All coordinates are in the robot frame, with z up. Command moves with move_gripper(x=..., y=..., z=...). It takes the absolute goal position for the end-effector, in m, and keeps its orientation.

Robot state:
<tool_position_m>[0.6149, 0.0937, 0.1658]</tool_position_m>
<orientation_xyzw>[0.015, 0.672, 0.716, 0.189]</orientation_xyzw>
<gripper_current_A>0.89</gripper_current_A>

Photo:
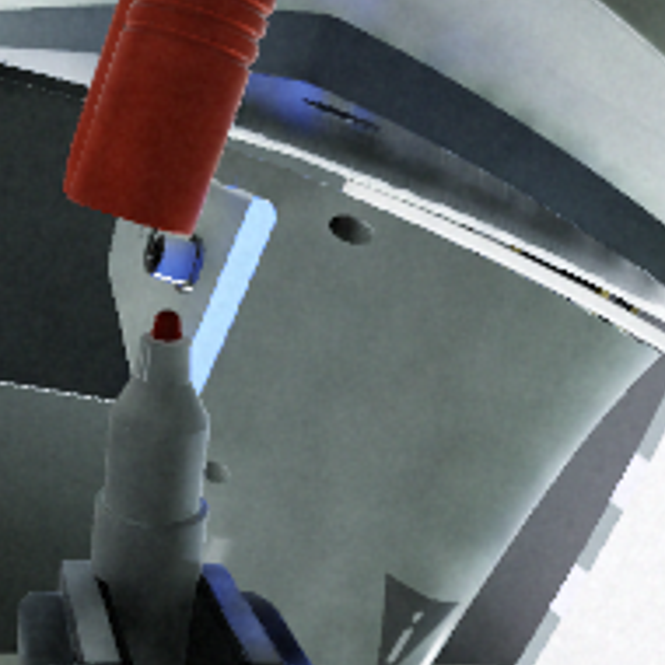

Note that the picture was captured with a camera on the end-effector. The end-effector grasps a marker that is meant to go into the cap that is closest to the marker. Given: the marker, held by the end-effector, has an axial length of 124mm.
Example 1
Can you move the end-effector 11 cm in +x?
move_gripper(x=0.7249, y=0.0937, z=0.1658)
